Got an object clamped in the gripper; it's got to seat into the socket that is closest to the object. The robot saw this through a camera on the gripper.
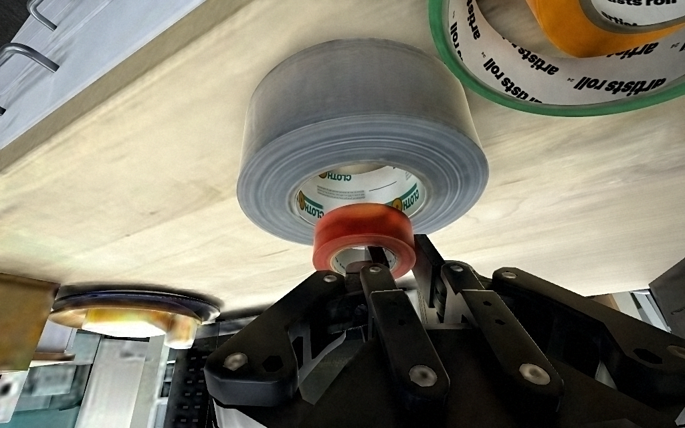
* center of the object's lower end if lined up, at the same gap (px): (362, 232)
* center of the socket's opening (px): (360, 203)
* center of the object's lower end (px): (363, 233)
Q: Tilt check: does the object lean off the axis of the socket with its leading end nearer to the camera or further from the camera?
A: further
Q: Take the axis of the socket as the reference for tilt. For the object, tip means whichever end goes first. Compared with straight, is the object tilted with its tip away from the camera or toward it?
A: It's tilted with its tip away from the camera.
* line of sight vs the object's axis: 55.4 deg
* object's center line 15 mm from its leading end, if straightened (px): (365, 259)
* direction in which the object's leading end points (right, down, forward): [-0.01, -0.78, 0.62]
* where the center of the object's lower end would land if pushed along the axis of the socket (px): (360, 204)
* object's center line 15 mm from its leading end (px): (364, 256)
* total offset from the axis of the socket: 0.9 mm
